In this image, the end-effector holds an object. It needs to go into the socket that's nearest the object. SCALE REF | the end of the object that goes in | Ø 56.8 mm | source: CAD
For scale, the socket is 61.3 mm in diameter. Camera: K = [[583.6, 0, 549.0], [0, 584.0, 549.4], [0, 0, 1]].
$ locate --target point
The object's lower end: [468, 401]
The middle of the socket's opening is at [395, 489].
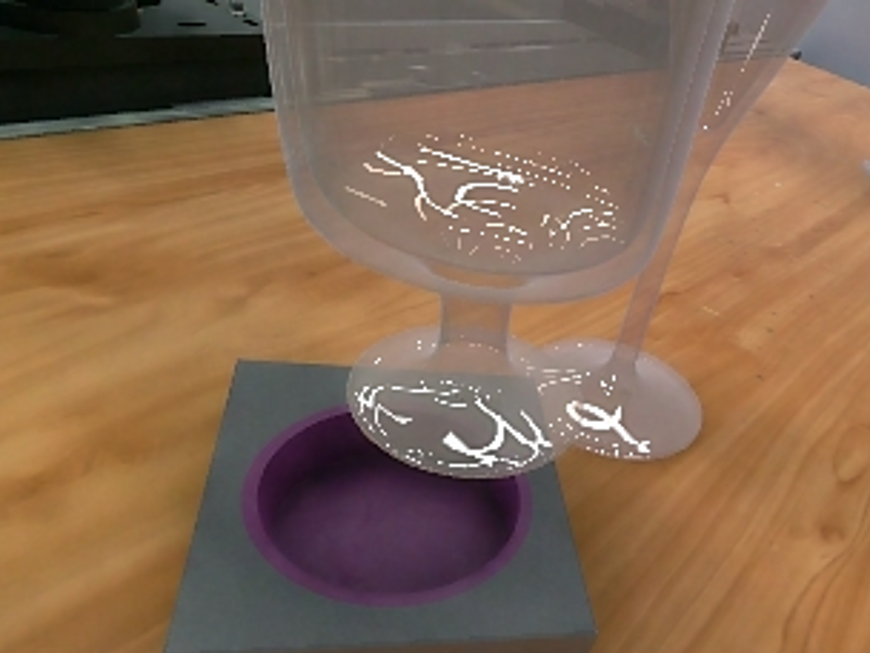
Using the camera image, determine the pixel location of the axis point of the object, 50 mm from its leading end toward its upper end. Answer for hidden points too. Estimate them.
[486, 176]
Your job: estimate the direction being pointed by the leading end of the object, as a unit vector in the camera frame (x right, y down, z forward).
[-0.17, 0.63, 0.76]
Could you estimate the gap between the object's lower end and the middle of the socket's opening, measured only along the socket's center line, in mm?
15.1 mm
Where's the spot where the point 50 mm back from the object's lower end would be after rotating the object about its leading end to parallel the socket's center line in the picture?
[491, 178]
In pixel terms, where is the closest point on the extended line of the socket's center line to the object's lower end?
[394, 442]
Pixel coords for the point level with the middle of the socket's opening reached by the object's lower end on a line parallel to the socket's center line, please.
[464, 447]
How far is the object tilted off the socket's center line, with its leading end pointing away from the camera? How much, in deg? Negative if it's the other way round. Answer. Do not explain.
-1
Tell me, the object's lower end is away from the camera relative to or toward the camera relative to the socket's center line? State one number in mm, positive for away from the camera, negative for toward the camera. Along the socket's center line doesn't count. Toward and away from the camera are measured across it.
17.1
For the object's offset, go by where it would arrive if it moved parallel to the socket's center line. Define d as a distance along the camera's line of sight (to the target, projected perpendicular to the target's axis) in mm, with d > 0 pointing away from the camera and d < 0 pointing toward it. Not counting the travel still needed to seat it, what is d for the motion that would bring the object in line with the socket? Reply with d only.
-17.1
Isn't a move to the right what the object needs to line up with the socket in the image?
No
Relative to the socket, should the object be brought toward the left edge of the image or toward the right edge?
It should be brought toward the left edge.
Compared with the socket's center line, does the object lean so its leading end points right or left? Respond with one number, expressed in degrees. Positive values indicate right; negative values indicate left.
1
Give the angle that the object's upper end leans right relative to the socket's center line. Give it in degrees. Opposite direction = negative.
-1
